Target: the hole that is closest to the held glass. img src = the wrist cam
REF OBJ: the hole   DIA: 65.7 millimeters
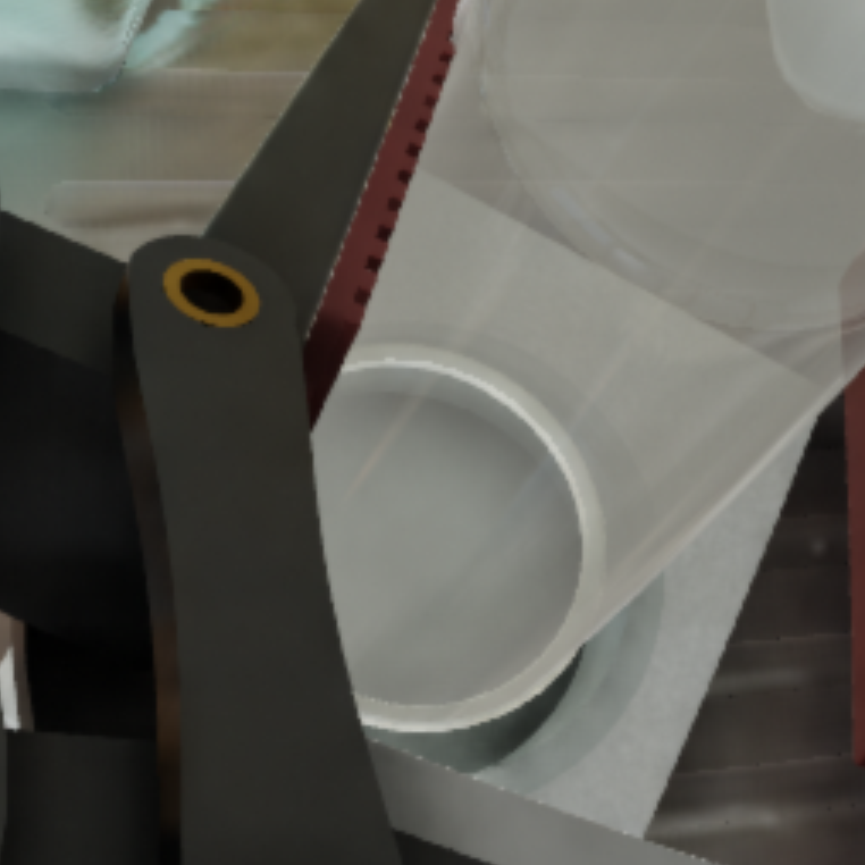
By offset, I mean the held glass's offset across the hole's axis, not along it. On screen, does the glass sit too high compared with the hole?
Yes
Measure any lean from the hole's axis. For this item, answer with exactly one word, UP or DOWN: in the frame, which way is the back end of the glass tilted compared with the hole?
UP
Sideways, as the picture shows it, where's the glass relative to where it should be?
Too far left
